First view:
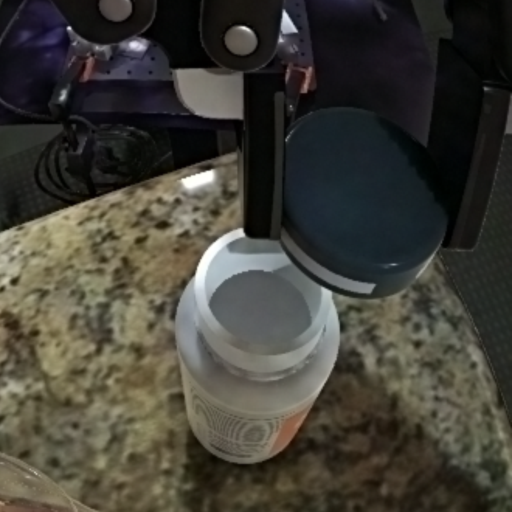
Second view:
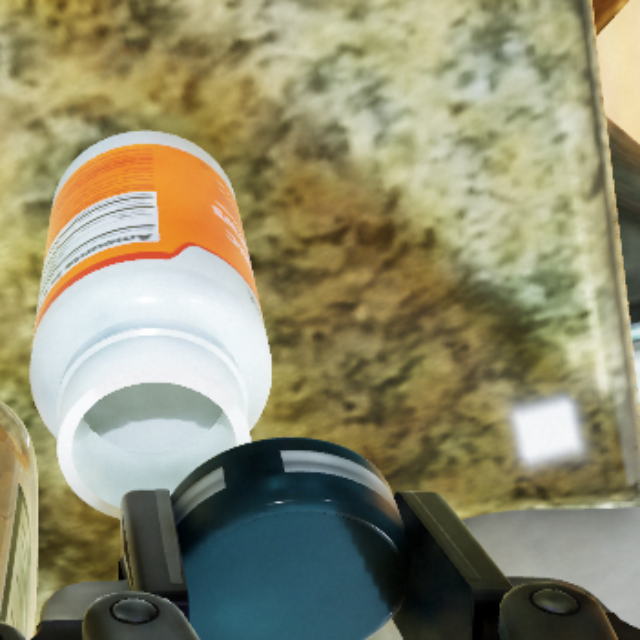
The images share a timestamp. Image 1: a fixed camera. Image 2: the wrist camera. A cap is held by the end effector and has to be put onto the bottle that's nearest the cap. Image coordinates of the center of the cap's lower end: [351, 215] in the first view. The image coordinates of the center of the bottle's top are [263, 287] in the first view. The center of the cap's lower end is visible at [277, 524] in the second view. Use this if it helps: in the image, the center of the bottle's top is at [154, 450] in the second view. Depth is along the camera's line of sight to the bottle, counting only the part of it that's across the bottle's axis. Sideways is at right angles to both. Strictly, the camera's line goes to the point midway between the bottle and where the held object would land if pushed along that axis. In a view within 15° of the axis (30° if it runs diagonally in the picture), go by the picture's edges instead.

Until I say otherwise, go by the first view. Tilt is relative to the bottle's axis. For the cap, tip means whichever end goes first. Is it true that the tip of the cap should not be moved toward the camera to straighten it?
No
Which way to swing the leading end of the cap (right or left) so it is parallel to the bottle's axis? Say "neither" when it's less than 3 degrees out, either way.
neither
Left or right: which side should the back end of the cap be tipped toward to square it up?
Left
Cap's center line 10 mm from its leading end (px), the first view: [360, 189]
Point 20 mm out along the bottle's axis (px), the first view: [268, 244]
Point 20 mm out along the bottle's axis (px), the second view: [157, 523]
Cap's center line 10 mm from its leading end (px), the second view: [286, 571]
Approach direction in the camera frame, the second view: [-0.03, -0.51, 0.86]
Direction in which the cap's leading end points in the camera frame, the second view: [-0.06, -0.56, 0.83]
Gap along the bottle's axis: 25 mm
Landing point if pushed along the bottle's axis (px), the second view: [259, 431]
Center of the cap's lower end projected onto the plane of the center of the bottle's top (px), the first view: [335, 273]
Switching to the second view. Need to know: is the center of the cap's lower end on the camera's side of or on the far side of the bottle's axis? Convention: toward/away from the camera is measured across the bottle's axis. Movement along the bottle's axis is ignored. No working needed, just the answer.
Camera's side
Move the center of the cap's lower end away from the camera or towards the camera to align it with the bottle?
Away
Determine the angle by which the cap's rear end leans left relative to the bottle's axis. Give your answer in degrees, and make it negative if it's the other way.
-1
